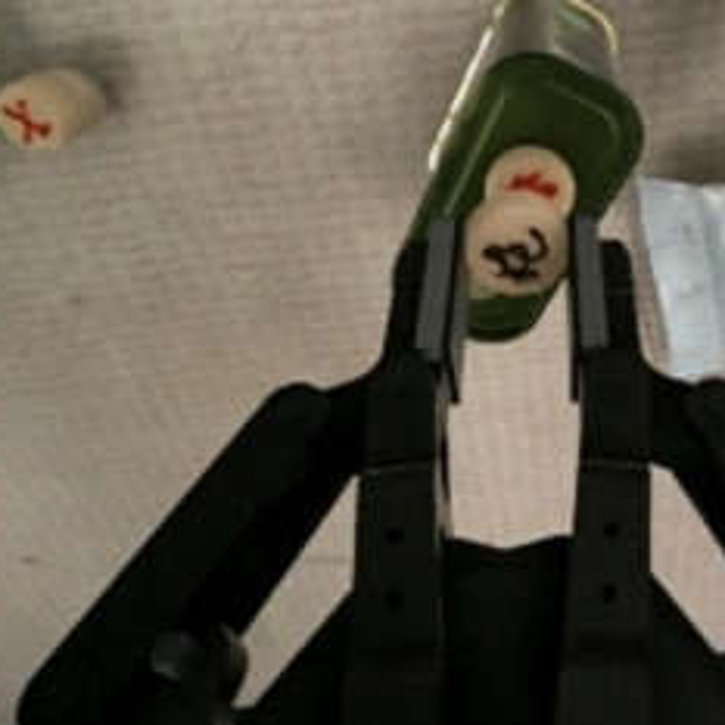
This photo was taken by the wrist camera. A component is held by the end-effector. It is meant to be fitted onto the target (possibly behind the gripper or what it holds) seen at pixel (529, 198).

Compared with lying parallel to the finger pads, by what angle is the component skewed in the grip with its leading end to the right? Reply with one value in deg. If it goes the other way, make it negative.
0
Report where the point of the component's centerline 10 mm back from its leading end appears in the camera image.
[516, 254]
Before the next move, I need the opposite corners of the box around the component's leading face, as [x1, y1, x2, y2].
[468, 187, 567, 273]
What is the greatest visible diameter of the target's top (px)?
85 px
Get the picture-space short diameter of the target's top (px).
75 px
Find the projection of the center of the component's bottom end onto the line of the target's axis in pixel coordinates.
[527, 251]
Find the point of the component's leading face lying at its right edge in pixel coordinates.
[567, 235]
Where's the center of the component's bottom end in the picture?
[517, 232]
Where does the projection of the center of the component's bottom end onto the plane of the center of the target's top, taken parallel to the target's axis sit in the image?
[521, 181]
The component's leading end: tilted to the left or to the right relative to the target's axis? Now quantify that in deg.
0 degrees
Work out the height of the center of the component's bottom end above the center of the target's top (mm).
28 mm
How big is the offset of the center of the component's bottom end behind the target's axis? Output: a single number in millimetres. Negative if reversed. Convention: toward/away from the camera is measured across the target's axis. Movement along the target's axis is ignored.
-5
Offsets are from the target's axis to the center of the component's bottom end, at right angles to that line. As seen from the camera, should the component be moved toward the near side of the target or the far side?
far
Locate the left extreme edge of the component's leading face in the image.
[467, 229]
